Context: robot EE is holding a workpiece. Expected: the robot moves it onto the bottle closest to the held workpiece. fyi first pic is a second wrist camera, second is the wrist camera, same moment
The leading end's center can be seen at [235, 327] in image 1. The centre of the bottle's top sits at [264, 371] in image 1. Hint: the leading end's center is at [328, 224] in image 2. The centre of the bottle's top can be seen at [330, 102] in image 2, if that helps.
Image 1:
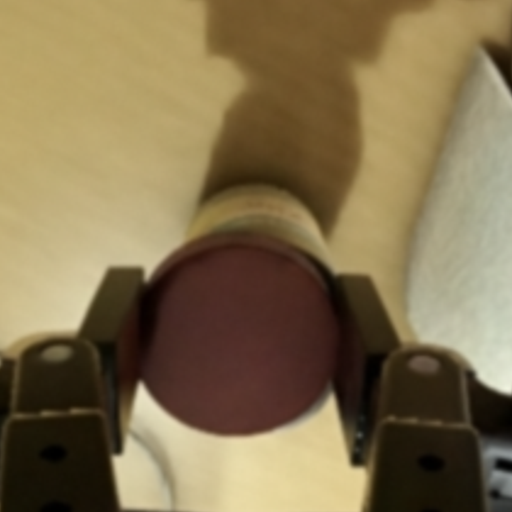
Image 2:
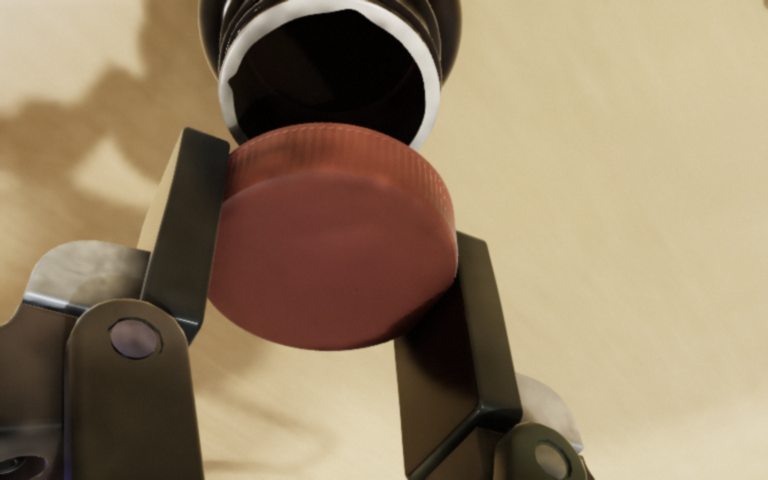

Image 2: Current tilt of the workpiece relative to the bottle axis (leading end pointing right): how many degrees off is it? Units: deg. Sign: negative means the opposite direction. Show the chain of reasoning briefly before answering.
Leading end at [328, 224]
10 mm back along its center line: [326, 268]
If it were straight, that would be at [327, 266]
The difference has a component of 1.3 px left
At about 6.51 px/mm, that's 1.3 / 6.51 = 0.2 mm
Its rear end leans asin(0.2 / 10) = 1° that way, so its leading end points right
=> 1
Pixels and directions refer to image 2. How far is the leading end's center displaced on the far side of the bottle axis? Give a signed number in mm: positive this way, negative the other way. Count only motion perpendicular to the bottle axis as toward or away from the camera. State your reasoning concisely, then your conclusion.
Image 2: leading end at [328, 224], bottle at [330, 102]
Image 1: leading end at [235, 327], bottle at [264, 371]
Let g be the gap along the axis, d the offset away from image 2's camera, and s the offset to the right in image 2
s ≈ 0.2 mm
In image 2 it looks 19.7 mm out along the axis: 0.53 g + 0.85 d = 19.7
In image 1 it looks -9.6 mm out along the axis: 0.49 g - 0.84 d + 0.25 s = -9.6
Solving: g = 9.7 mm, d = 17.1 mm
=> 17.1
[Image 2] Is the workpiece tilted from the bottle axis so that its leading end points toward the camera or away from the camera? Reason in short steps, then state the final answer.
If it were straight, the workpiece would be seen about 41° from end-on
It's seen about 44° from end-on
Its rear end leans 44 - 41 = 3° away from the camera, so its leading end points toward the camera
=> toward
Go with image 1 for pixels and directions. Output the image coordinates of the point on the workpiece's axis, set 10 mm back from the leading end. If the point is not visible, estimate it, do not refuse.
[235, 347]
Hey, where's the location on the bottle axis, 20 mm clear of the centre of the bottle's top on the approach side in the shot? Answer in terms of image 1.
[268, 418]
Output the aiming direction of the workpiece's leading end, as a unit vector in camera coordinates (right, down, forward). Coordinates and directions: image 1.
[-0.02, -0.30, 0.95]
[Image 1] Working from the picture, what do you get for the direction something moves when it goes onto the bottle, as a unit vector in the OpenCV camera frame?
[-0.02, -0.35, 0.94]
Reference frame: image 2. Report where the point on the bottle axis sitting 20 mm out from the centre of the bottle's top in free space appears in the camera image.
[328, 179]
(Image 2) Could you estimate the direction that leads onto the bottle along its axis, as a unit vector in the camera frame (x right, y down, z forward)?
[-0.04, -0.67, 0.74]
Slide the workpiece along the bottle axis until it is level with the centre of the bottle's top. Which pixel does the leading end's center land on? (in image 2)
[329, 187]
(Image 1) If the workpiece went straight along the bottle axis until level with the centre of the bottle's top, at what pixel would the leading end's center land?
[235, 308]
